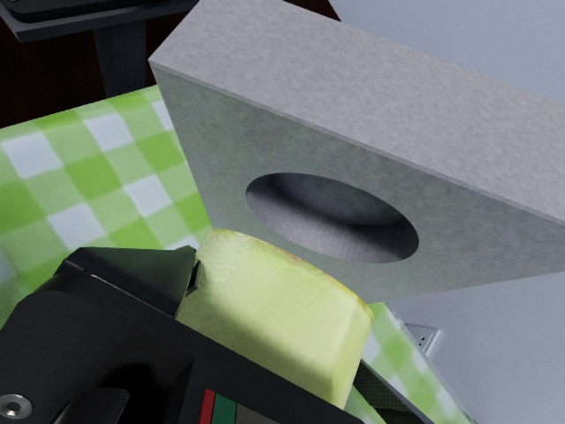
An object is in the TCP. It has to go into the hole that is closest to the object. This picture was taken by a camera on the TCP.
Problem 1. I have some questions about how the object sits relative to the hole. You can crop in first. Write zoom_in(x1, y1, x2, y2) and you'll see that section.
zoom_in(215, 74, 565, 424)
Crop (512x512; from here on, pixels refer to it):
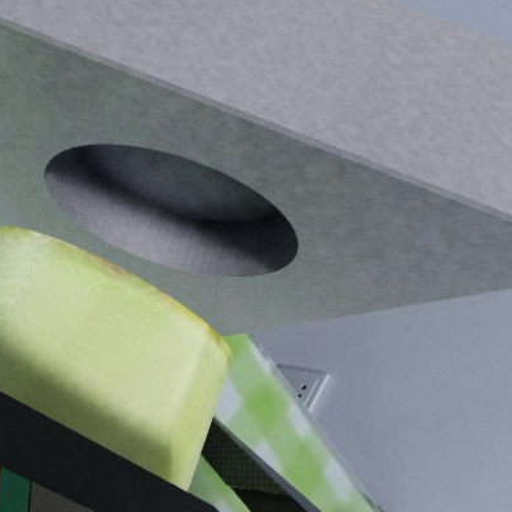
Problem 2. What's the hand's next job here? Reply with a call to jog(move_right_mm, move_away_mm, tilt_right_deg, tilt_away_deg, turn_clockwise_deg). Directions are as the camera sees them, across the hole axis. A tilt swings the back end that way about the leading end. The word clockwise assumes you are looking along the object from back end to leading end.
jog(8.8, -3.2, 6, 1, 0)
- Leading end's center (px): [103, 298]
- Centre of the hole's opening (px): [159, 223]
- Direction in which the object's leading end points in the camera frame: [0.46, -0.80, 0.39]
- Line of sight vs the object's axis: 79 deg
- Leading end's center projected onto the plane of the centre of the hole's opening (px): [134, 217]
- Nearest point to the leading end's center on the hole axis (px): [130, 307]
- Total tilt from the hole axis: 6 deg
